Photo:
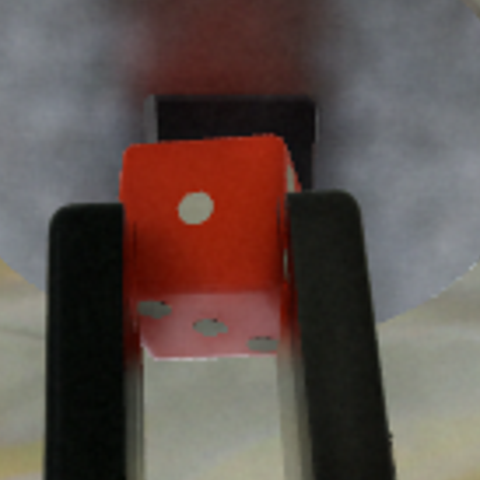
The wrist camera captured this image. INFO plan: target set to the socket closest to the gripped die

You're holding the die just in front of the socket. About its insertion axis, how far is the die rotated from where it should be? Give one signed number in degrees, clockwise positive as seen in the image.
-10°
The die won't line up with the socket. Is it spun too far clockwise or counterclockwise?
It's spun 10° too far counterclockwise.
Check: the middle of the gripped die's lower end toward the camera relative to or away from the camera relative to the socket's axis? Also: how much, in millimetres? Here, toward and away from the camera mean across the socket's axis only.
0 mm
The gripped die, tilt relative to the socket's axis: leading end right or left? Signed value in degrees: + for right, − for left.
0
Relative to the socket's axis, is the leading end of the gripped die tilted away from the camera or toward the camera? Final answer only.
toward
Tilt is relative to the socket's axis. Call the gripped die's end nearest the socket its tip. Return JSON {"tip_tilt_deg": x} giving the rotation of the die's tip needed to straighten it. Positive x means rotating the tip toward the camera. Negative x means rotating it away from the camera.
{"tip_tilt_deg": -15}
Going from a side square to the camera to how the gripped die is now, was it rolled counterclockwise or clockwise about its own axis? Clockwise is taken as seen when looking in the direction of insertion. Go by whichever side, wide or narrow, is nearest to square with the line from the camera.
counterclockwise
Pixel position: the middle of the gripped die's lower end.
(219, 175)
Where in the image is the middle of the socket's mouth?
(231, 157)
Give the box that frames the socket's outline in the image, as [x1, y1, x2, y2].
[141, 92, 318, 218]
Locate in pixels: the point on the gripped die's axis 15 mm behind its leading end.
(210, 322)
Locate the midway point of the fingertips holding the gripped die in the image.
(205, 244)
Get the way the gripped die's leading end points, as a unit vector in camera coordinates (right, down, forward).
[0.05, -0.78, 0.62]
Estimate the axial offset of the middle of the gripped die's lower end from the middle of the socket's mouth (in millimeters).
2 mm
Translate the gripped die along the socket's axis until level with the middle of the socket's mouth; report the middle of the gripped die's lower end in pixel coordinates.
(220, 158)
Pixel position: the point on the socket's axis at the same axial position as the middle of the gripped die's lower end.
(230, 174)
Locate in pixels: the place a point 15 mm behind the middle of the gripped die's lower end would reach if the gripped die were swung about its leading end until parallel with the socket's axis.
(211, 298)
